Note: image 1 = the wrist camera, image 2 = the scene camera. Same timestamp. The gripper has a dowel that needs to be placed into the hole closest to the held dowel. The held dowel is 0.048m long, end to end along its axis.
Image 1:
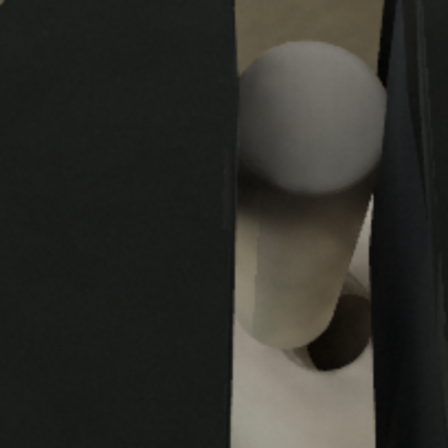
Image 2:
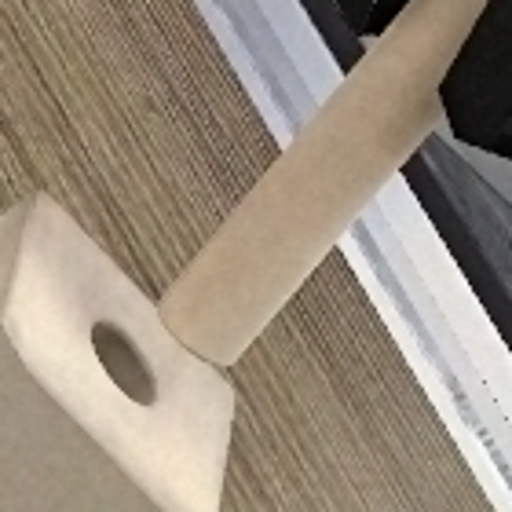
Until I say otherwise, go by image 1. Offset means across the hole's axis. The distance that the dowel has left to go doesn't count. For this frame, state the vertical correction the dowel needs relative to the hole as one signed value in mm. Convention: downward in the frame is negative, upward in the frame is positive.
-1 mm
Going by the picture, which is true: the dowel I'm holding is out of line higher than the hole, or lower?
higher
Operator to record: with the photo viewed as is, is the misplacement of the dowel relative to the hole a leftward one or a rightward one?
Leftward
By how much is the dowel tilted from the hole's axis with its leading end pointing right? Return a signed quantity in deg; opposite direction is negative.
-13
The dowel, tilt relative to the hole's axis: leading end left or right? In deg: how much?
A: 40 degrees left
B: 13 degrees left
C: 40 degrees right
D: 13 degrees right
B
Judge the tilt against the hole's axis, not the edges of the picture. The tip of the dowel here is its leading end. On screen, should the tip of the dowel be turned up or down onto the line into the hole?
up
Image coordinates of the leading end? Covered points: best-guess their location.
(282, 295)
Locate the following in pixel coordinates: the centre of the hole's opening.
(321, 317)
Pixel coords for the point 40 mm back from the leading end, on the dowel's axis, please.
(302, 156)
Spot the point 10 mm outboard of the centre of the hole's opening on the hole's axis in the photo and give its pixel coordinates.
(303, 302)
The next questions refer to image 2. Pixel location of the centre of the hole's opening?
(126, 361)
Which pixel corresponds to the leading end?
(193, 334)
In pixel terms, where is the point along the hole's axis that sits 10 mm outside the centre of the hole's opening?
(204, 305)
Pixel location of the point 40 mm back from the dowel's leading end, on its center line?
(454, 25)
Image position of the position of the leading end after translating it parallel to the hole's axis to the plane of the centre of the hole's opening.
(130, 380)
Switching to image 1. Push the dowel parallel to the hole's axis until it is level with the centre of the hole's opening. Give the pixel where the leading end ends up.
(298, 308)
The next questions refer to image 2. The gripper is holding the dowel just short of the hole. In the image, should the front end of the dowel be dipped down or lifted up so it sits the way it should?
up
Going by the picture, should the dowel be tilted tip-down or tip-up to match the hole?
tip-up
